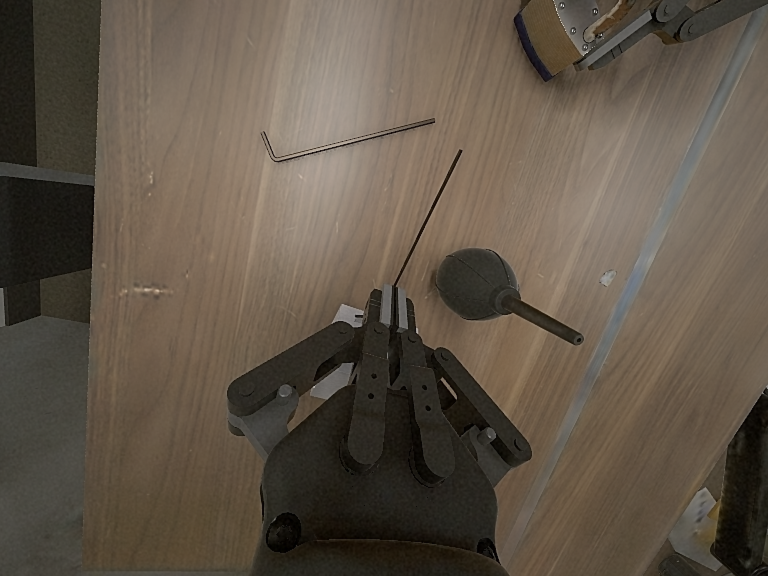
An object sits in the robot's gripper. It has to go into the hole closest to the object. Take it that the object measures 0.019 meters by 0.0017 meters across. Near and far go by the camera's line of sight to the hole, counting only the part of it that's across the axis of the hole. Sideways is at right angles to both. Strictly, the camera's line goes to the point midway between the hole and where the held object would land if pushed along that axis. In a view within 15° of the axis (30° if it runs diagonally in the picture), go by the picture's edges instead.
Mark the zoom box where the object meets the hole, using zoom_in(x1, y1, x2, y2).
zoom_in(310, 240, 420, 350)
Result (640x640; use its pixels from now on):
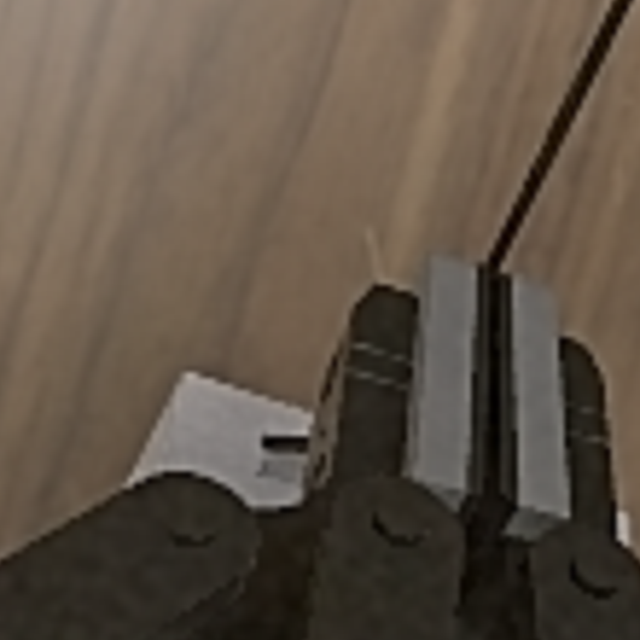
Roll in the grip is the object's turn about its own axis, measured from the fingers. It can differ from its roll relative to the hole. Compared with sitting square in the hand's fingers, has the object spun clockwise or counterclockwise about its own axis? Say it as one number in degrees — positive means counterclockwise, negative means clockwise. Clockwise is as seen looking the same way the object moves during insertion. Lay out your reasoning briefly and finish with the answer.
Across its leading end, its midline runs from (258, 451) to (402, 457)
Square in the fingers, that would run from (257, 434) to (404, 473)
So it's rolled about 17° counterclockwise
Answer: 17
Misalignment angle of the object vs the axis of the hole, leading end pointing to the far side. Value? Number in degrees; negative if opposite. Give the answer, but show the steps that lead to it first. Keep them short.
Leading end at (331, 454)
50 mm back along its center line: (475, 134)
If it were straight, that would be at (506, 177)
The difference has a component of 21.3 px to the far side
At about 6.12 px/mm, that's 21.3 / 6.12 = 3.5 mm
Its back end leans asin(3.5 / 50) = 4° that way, so its leading end points to the near side
Answer: -4
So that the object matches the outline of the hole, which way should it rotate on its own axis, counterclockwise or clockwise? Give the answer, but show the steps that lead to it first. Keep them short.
Across its leading end, its midline runs from (258, 451) to (402, 457)
Matched to the hole, that would run from (257, 434) to (404, 473)
So it's rolled about 16° counterclockwise
Answer: clockwise
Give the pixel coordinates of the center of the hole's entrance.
(334, 490)
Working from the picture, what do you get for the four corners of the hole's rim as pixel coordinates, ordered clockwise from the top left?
(261, 458), (409, 505), (407, 521), (258, 474)
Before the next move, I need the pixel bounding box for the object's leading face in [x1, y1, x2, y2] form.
[257, 445, 404, 462]
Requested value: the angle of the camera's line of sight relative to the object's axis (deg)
45
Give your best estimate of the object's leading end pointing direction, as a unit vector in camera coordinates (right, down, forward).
[-0.33, 0.71, 0.62]
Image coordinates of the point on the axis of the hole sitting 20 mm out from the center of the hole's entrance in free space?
(395, 396)
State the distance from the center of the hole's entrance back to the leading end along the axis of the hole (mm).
5.9
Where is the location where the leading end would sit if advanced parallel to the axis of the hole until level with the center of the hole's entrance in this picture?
(315, 480)
